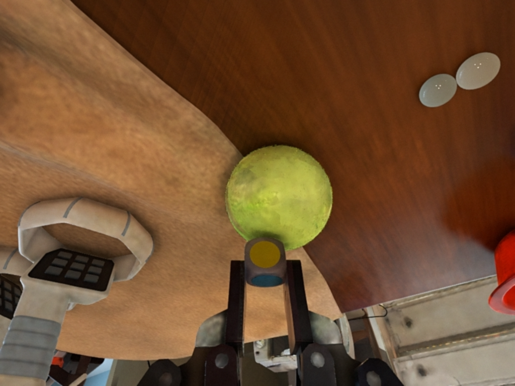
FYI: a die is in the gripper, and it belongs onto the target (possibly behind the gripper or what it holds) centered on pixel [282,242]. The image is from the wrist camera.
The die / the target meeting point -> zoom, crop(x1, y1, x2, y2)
crop(210, 200, 320, 310)
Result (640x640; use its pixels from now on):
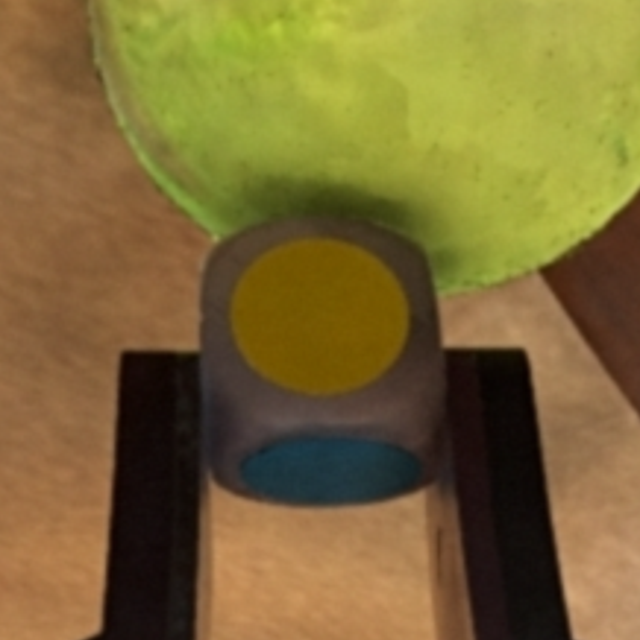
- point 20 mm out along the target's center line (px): (441, 445)
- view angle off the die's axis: 61 degrees
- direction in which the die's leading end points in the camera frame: [-0.02, -0.77, 0.63]
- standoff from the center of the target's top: 2.7 mm

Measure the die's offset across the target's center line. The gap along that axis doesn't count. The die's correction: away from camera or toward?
Away from the camera.

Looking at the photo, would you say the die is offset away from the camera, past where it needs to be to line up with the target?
No
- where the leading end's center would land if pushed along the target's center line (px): (313, 240)

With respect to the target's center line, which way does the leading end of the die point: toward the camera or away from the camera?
toward

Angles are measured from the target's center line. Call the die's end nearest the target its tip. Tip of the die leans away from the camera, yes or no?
No
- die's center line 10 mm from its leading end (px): (318, 367)

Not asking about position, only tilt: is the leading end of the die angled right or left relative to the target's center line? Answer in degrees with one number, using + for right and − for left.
0
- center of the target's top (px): (420, 245)
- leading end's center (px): (314, 264)
